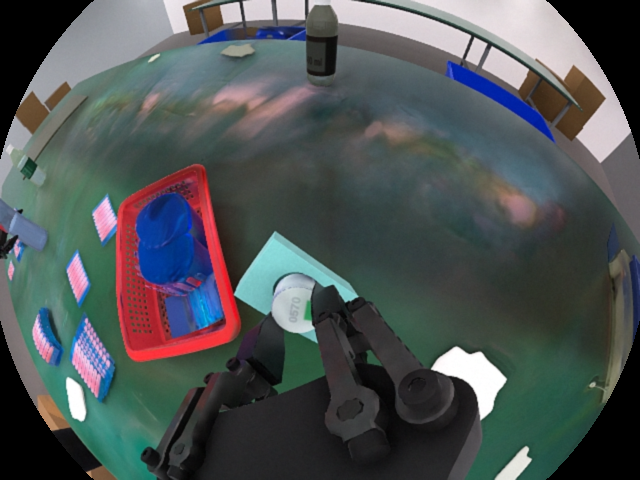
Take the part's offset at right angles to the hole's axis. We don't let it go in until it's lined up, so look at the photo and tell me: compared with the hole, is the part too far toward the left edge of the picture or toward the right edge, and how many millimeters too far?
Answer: Toward the right edge, 2.7 mm

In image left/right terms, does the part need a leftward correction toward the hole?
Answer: Yes

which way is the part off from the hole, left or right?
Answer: right

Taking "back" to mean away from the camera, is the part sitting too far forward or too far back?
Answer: too far forward

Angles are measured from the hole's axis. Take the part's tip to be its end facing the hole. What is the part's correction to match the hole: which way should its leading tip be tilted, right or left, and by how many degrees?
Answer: Left, 6.1 degrees

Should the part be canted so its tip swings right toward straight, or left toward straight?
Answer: Left
